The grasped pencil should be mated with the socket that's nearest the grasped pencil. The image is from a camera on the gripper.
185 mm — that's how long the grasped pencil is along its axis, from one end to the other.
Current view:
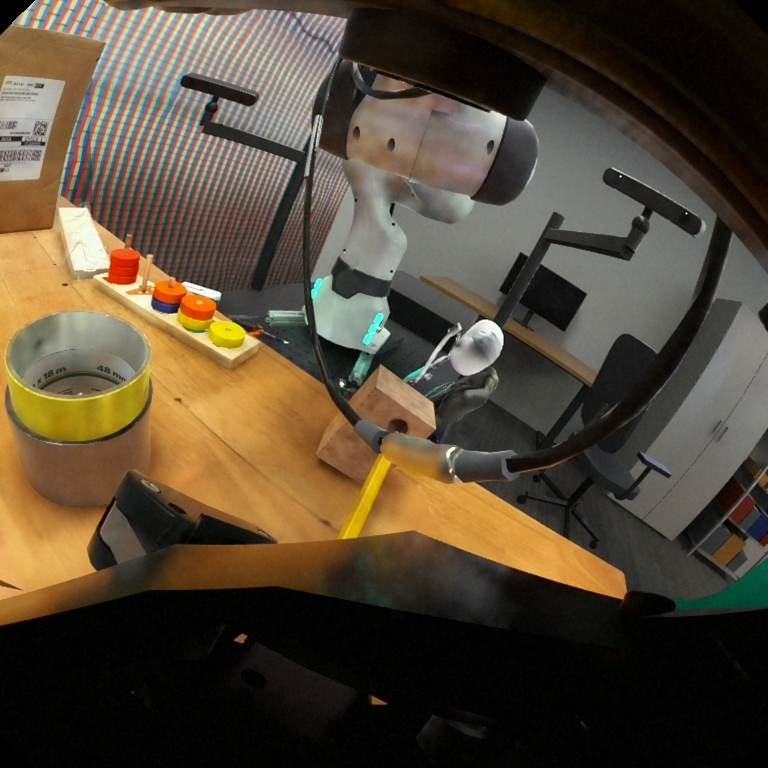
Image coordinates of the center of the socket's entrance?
x=398, y=427
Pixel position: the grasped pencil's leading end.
x=396, y=433
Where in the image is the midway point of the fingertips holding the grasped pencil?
x=327, y=578
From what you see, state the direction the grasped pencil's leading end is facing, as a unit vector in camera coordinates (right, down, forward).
[0.32, -0.55, 0.77]
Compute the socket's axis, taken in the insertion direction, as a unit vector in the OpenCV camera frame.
[0.07, -0.45, 0.89]
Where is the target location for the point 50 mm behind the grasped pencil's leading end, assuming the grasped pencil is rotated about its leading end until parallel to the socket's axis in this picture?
x=392, y=484
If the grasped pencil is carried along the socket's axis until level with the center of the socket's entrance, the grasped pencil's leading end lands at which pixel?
x=396, y=432
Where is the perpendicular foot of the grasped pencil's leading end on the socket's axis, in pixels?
x=398, y=428
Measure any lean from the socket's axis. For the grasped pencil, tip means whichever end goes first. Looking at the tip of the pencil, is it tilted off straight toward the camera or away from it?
Toward
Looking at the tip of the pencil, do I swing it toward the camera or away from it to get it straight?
Away
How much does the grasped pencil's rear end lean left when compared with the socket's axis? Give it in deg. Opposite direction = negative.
14.9
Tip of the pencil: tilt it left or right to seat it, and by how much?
Left by 14.9°
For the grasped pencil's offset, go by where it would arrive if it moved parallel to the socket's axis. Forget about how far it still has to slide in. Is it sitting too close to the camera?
No
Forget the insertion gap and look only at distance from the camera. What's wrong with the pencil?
Too far from the camera.
